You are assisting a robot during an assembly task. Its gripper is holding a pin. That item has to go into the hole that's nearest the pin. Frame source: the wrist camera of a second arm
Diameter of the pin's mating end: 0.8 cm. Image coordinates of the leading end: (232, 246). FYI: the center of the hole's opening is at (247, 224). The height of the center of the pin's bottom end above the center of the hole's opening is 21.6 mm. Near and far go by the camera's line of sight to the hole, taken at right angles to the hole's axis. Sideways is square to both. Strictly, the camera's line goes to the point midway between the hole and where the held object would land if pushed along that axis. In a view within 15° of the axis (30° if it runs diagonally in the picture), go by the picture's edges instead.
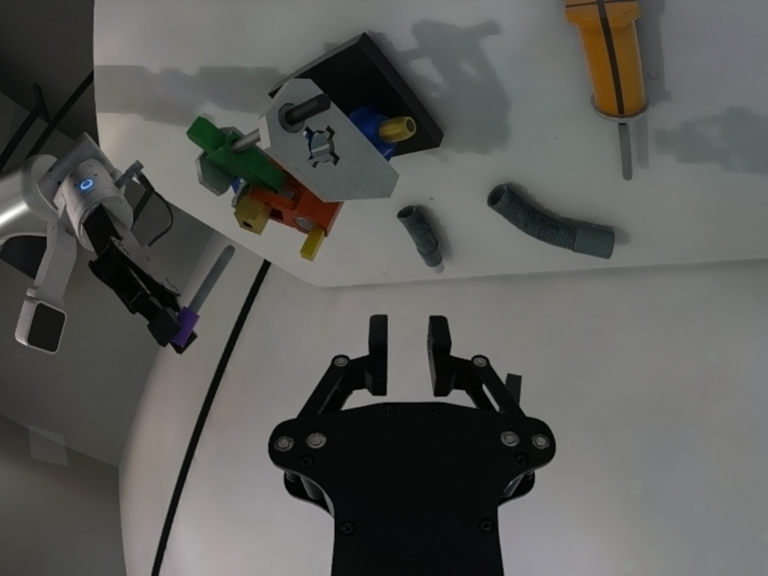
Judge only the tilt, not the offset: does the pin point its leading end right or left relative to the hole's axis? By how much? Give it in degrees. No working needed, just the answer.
7° right

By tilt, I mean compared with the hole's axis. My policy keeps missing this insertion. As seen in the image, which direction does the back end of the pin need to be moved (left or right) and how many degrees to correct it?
Right, 7 degrees

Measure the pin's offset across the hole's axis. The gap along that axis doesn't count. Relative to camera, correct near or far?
Far

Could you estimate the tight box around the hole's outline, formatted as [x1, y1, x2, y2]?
[241, 221, 252, 227]

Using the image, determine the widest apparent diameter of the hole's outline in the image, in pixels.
12

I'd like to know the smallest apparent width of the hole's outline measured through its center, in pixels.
4

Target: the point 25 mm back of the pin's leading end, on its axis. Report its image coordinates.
(212, 276)

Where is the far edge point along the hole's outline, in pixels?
(246, 226)

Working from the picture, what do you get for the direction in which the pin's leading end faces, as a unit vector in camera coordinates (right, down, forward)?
[0.44, -0.84, 0.31]

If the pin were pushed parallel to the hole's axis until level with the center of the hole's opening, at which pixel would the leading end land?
(246, 220)

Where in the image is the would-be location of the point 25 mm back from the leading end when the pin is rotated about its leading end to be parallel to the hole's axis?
(216, 278)

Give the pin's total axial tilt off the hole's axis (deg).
7
